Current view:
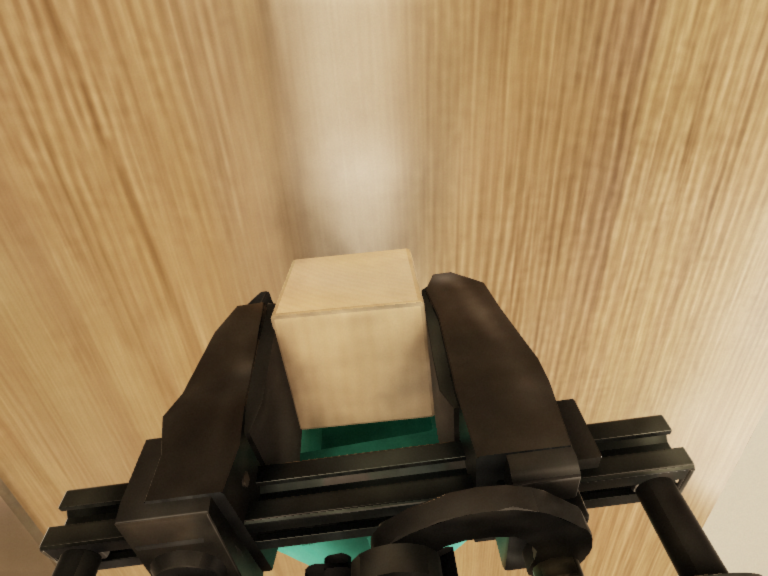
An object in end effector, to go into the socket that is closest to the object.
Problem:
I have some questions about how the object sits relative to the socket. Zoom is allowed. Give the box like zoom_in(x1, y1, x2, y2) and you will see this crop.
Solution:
zoom_in(220, 250, 510, 540)
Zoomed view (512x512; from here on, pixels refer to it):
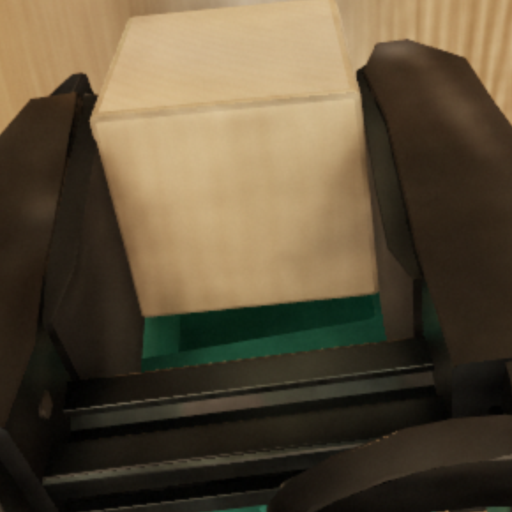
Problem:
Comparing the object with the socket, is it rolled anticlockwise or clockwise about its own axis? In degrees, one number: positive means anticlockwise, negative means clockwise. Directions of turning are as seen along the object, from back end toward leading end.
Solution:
-1
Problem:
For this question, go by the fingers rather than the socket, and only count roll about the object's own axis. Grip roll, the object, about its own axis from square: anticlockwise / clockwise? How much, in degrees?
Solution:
1 degree clockwise
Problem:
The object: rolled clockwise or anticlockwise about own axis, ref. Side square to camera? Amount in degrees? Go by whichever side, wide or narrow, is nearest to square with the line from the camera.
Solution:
6 degrees clockwise
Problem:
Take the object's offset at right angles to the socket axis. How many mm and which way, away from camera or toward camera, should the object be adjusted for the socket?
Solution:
1.7 mm away from the camera.
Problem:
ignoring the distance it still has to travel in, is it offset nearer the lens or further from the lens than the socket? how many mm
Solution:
nearer the lens, 1.7 mm
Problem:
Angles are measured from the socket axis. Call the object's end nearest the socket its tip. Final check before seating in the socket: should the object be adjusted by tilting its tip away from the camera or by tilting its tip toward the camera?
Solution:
It should be adjusted by tilting its tip 6° away from the camera.
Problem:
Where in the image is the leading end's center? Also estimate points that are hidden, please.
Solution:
(260, 238)
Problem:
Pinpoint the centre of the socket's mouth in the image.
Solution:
(253, 255)
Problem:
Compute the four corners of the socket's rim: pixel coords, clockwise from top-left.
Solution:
(155, 206), (348, 171), (376, 318), (135, 359)
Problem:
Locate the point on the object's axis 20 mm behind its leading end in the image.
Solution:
(241, 114)
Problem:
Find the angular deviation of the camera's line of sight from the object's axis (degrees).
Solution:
54
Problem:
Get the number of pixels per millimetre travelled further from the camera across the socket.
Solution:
4.7
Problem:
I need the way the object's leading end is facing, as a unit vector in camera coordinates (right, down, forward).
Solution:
[0.11, 0.91, 0.41]
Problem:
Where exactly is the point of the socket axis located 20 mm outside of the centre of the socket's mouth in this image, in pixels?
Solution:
(222, 148)
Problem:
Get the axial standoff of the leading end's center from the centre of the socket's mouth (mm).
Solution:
4.3
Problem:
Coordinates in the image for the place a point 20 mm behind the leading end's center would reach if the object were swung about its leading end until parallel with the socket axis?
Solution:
(229, 125)
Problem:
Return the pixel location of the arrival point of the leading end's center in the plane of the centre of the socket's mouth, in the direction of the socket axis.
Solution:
(266, 260)
